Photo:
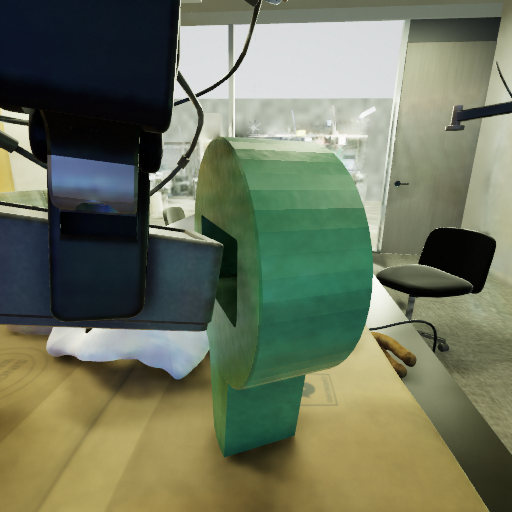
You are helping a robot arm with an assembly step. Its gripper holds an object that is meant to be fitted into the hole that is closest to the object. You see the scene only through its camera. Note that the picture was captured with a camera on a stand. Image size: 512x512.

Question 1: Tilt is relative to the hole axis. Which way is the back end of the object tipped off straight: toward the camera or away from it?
The back end is tipped toward the camera.
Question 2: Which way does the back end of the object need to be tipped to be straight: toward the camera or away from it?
The back end needs to be tipped away from the camera.
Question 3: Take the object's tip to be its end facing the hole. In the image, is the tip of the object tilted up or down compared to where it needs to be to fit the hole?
down
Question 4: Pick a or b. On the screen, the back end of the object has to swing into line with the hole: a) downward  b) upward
a
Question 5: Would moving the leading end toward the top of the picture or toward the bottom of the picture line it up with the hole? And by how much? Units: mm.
3.0 mm up
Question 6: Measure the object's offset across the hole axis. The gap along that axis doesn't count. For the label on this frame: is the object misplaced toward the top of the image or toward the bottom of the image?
Bottom
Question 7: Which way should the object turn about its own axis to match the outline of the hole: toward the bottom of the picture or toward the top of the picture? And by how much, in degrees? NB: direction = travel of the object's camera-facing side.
6° down
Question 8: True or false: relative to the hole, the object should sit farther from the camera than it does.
True
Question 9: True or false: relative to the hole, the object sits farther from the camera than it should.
False
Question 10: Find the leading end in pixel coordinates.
(202, 272)
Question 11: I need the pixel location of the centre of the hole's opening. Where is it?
(216, 263)
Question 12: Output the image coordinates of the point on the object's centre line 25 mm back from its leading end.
(132, 264)
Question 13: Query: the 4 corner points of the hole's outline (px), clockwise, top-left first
(201, 214), (237, 240), (236, 331), (202, 278)
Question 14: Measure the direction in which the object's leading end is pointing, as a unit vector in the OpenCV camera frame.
[0.92, 0.12, 0.38]
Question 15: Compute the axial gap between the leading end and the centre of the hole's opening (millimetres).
7.2
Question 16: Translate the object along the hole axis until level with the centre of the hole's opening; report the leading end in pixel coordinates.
(220, 270)
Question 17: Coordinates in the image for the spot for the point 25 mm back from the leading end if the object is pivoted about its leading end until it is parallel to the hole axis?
(131, 278)
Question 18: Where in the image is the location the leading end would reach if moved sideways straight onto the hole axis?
(198, 264)
